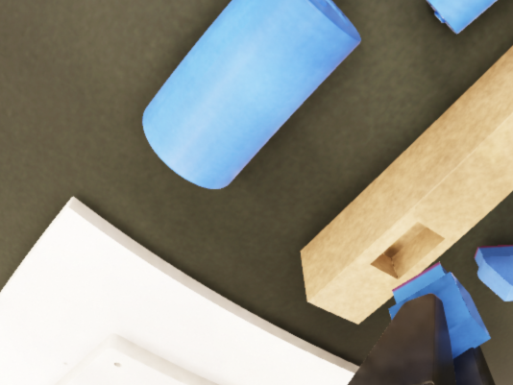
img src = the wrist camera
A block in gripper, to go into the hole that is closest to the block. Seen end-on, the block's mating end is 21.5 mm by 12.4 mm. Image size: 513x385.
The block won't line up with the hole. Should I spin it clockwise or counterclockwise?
Spin it 14° counterclockwise.
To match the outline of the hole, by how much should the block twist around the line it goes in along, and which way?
Anticlockwise, 14°.
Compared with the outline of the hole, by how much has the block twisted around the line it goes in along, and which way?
Clockwise, 14°.
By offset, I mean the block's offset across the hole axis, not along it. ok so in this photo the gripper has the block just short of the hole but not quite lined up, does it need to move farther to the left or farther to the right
farther to the left
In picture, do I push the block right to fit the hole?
No
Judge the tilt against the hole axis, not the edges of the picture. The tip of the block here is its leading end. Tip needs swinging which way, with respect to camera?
Toward the camera.
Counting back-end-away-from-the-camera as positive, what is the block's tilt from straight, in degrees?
-5 degrees
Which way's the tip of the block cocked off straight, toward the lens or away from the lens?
Away
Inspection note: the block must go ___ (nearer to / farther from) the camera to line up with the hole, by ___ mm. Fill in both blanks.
Farther from, 2.0 mm
